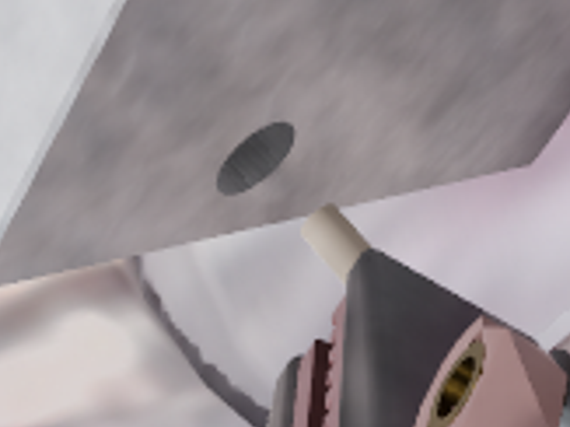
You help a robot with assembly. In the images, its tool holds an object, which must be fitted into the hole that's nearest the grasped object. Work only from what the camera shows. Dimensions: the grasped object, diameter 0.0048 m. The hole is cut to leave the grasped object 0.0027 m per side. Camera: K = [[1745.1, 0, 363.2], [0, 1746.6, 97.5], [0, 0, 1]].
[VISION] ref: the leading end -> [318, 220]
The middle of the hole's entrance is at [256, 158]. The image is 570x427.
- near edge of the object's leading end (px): [312, 213]
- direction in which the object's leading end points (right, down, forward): [-0.62, -0.66, 0.41]
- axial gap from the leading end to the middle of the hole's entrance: 6.0 mm
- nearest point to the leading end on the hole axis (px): [291, 198]
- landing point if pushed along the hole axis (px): [284, 182]
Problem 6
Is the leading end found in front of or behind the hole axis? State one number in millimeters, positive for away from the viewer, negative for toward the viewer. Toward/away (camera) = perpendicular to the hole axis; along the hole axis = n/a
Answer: 8.9
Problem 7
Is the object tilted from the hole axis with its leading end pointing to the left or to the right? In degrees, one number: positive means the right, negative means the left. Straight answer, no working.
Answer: 0.4
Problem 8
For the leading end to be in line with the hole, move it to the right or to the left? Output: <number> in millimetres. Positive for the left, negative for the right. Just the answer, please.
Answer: 0.5
